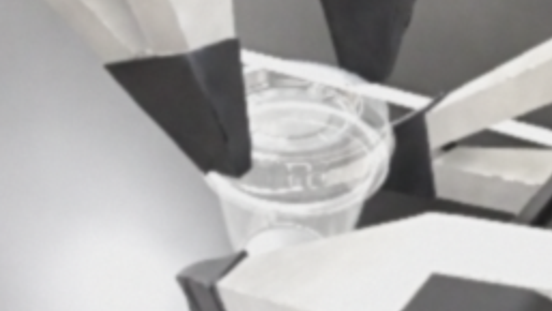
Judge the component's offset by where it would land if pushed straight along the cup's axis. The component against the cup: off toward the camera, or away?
away
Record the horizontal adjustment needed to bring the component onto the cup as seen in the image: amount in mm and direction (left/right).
1.3 mm right
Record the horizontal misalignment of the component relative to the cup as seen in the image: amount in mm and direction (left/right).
1.3 mm left
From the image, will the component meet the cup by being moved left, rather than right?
No
